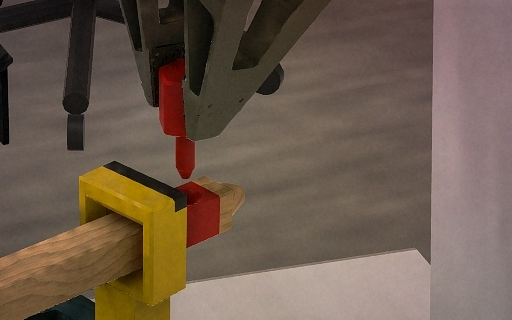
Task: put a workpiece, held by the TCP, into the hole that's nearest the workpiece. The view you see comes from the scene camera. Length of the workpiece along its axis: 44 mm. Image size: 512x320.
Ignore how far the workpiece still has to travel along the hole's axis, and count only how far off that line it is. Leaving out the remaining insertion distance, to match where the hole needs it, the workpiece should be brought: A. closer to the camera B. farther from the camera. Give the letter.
A
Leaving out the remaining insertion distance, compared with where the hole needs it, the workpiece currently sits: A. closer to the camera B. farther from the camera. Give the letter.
B
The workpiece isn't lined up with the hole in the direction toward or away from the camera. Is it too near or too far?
Too far
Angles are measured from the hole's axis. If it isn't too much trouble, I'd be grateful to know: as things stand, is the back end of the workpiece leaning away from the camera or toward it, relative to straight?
Toward
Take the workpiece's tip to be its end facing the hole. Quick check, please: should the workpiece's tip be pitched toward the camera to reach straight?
Yes
